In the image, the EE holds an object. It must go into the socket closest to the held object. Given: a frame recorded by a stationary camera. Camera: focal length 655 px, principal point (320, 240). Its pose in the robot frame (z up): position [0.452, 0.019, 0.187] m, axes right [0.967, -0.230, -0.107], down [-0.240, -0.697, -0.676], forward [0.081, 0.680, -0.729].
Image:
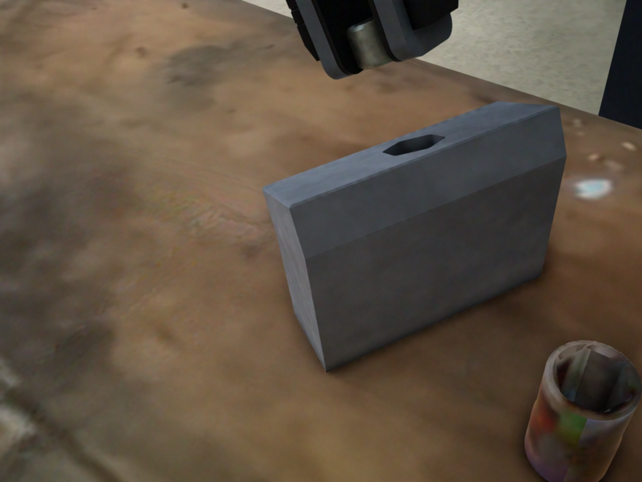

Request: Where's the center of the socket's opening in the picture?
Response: (413, 144)
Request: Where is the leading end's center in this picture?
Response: (389, 58)
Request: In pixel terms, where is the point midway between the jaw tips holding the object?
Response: (381, 31)
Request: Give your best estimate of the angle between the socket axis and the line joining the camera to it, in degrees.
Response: 77
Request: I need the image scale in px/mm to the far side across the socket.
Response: 0.8
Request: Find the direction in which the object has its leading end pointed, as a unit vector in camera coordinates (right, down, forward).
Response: [0.38, 0.86, 0.34]
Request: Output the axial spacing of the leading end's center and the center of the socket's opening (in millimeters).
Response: 24.3
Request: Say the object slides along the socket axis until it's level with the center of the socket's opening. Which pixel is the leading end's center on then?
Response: (410, 146)
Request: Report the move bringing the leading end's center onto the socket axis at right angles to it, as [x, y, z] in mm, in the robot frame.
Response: [1.2, 1.0, -0.4]
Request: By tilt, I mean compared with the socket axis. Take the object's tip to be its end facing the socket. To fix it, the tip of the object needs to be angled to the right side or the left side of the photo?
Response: It needs to be angled to the left side.
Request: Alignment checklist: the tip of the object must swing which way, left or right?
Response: left
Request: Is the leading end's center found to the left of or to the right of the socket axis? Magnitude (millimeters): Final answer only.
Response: 0.9 mm left
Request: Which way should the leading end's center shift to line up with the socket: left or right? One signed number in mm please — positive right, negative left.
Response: 0.9
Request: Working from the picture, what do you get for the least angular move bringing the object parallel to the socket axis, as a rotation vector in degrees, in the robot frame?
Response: [0, 6, -3]
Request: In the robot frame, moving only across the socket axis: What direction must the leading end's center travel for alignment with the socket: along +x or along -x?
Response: +x
